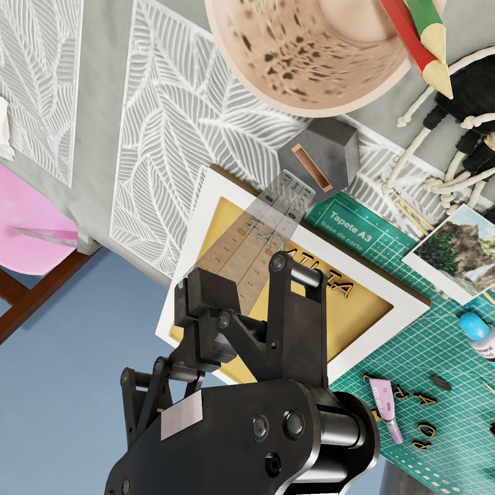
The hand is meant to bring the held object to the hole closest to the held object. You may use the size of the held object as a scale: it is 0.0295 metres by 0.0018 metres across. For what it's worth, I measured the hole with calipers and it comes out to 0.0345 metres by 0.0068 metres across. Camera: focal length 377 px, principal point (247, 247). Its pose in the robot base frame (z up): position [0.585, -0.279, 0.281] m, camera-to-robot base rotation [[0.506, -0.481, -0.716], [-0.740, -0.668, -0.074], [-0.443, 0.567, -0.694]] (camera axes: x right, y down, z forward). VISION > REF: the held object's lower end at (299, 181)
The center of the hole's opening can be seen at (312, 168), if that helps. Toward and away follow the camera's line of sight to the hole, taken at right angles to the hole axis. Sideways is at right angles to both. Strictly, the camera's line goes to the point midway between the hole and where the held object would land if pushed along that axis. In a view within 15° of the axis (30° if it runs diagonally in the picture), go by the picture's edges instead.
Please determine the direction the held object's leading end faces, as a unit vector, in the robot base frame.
[-0.23, -0.01, -0.97]
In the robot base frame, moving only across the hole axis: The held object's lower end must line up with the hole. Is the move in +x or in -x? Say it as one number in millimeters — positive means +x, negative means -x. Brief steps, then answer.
Move right ≈ 1.6 mm, along [0.11, -0.99, 0.00]
Move away from the camera ≈ -11.9 mm, along [-0.99, -0.11, 0.00]
x: 1.6 × 0.11 + -11.9 × -0.99 = 12.0 mm
Answer: 12.0
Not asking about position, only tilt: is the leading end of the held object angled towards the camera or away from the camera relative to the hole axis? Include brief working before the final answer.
If it were straight, the held object would be seen about 33° from end-on
It's seen about 20° from end-on
Its tail end leans 33 - 20 = 13° towards the camera, so its leading end points away from the camera
Answer: away
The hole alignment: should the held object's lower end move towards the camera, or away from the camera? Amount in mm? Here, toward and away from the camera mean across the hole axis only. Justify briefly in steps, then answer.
Leading end at (299, 181), hole at (312, 168)
Gap along the axis ≈ 4.7 mm
Pushed straight in, it lands at (301, 178)
Its miss has a component of 14.1 px away from the camera
Scale that way ≈ 1.18 px/mm
Offset = 14.1 / 1.18 = 11.9 mm
Answer: 11.9 mm towards
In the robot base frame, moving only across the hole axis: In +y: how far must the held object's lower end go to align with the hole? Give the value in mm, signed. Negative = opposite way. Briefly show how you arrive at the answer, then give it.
Move right ≈ 1.6 mm, along [0.11, -0.99, 0.00]
Move away from the camera ≈ -11.9 mm, along [-0.99, -0.11, 0.00]
y: 1.6 × -0.99 + -11.9 × -0.11 = -0.3 mm
Answer: -0.3
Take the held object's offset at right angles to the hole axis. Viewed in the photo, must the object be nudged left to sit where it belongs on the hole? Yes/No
No
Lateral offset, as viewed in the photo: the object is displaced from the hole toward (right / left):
Left
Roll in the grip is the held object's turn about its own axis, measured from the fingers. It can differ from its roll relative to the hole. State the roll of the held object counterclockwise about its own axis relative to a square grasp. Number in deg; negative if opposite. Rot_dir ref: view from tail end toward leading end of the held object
12
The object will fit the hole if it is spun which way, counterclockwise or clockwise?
clockwise
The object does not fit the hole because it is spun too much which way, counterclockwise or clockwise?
counterclockwise
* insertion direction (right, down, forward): [0.44, -0.57, 0.69]
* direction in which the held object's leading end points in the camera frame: [0.32, -0.43, 0.84]
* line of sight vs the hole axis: 31°
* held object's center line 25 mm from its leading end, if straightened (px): (287, 196)
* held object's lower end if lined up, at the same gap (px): (310, 171)
